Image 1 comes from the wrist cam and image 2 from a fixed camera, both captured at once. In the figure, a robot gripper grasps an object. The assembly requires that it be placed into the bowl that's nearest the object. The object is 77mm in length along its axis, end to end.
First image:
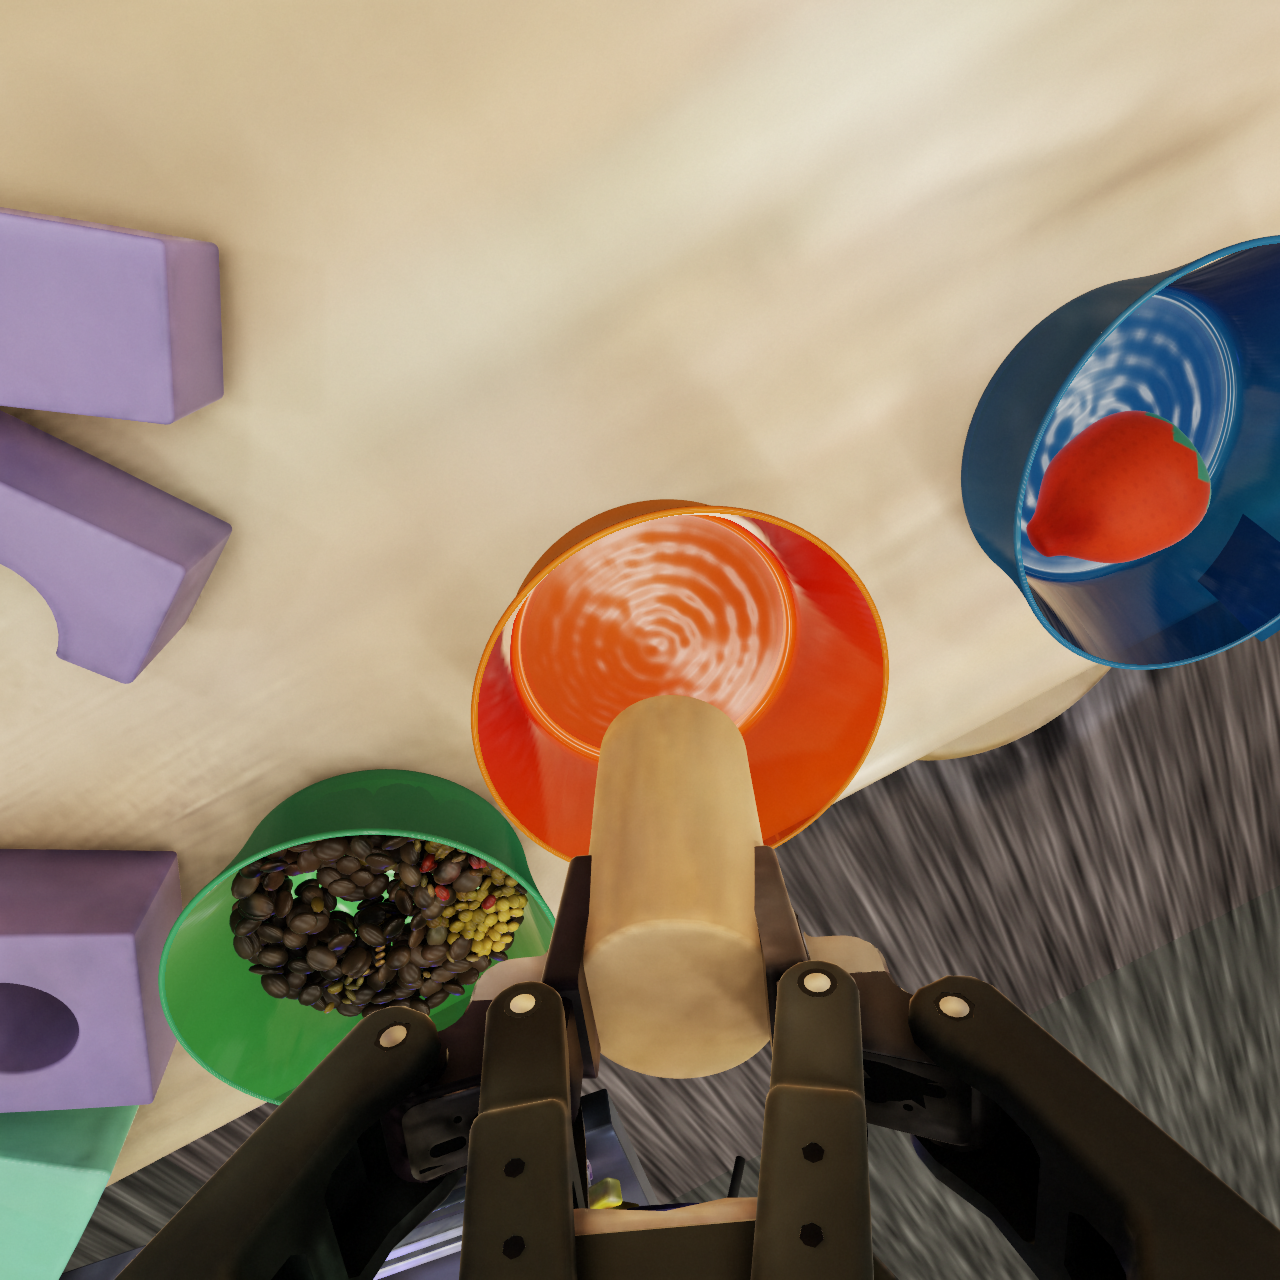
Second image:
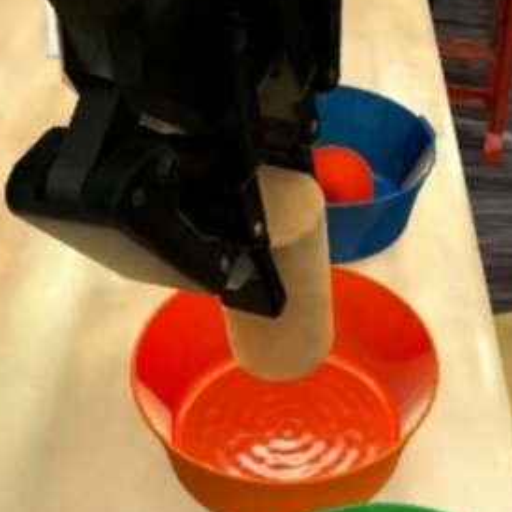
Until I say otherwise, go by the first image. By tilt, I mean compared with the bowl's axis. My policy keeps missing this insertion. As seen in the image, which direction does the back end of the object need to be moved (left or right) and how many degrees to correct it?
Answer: Right, 12 degrees

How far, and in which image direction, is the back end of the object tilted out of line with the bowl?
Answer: 12° to the left

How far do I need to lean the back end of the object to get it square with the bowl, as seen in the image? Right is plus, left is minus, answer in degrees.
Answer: 12°

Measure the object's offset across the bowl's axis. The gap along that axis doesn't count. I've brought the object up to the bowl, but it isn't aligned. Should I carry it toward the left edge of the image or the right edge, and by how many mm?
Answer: The right edge, 8 mm

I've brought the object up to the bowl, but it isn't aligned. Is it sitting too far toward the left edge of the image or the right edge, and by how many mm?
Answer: The left edge, 8 mm

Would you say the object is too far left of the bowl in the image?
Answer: Yes
